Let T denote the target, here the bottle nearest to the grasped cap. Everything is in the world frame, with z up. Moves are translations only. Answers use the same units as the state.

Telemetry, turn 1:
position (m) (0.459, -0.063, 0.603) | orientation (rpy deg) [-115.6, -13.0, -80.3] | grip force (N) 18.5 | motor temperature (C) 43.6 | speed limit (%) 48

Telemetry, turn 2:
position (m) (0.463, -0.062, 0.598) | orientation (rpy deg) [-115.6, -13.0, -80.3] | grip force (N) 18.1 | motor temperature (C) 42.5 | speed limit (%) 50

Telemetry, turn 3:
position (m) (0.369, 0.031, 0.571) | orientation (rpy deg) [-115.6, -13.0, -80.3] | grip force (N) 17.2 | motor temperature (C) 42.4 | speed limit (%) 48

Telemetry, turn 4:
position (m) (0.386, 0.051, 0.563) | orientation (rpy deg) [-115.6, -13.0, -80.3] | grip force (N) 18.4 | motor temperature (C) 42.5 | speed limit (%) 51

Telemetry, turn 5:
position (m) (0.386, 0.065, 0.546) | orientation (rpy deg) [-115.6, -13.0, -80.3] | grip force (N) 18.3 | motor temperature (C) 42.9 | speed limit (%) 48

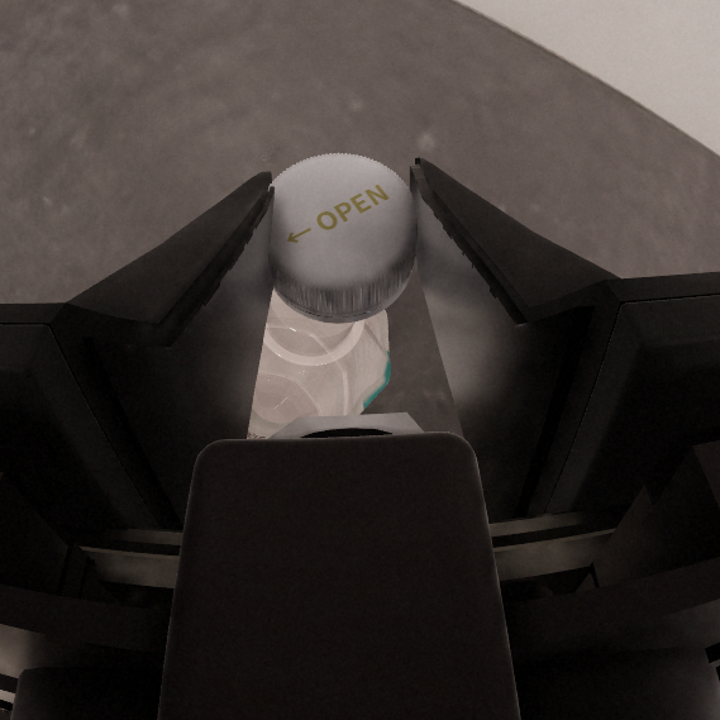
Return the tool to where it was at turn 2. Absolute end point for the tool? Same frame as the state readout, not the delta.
(0.463, -0.062, 0.598)
